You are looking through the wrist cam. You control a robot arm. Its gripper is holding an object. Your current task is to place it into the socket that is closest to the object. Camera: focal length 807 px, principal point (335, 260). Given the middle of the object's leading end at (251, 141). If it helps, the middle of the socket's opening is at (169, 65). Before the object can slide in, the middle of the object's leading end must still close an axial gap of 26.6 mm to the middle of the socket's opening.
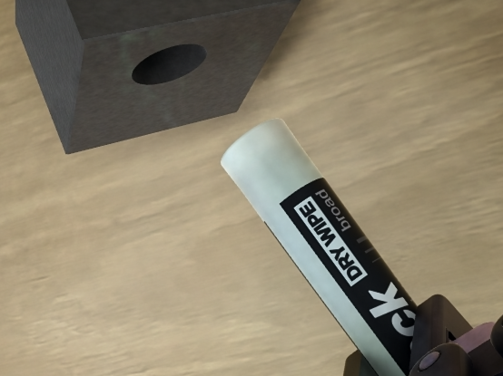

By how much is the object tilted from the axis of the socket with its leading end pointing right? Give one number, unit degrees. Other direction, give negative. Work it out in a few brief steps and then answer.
Leading end at (251, 141)
50 mm back along its center line: (374, 310)
If it were straight, that would be at (331, 334)
The difference has a component of 48.9 px right
At about 4.28 px/mm, that's 48.9 / 4.28 = 11.4 mm
Its tail end leans asin(11.4 / 50) = 13° that way, so its leading end points left
Final answer: -13

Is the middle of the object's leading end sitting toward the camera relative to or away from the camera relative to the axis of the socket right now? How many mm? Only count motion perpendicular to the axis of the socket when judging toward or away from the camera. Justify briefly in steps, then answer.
Leading end at (251, 141), socket at (169, 65)
Gap along the axis ≈ 26.6 mm
Pushed straight in, it lands at (210, 43)
Its miss has a component of 5.7 px toward the camera
Scale that way ≈ 1.7 px/mm
Offset = 5.7 / 1.7 = 3.4 mm
Final answer: toward, 3.4 mm
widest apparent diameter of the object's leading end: 76 px
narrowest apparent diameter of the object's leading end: 21 px
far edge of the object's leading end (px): (254, 151)
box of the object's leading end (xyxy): [219, 117, 282, 165]
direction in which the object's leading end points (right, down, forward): [-0.59, -0.80, 0.10]
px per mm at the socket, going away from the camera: 1.7
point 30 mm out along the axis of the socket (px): (214, 174)
